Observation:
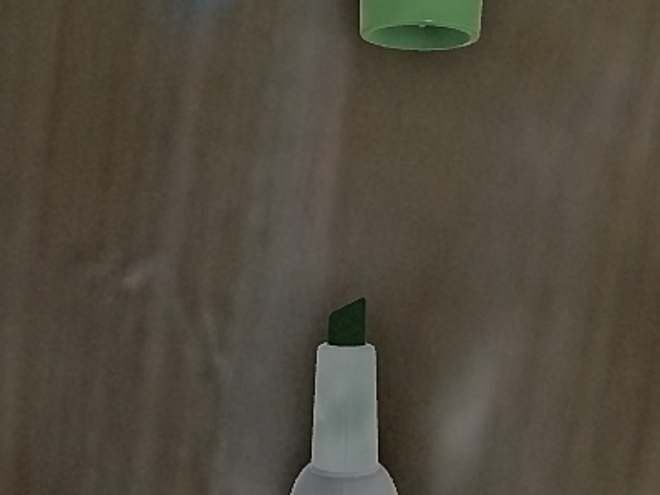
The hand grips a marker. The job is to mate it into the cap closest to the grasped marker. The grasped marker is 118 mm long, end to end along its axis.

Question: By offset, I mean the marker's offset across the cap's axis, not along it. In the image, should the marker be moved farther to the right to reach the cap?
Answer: Yes

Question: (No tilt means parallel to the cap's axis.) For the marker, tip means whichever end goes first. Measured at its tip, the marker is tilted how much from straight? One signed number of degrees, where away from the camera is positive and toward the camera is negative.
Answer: +4°

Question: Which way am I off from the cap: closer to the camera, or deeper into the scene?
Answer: Deeper into the scene.

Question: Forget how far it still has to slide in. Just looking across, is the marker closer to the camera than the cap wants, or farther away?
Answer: farther away

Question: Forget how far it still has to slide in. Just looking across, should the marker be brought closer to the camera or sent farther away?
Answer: closer
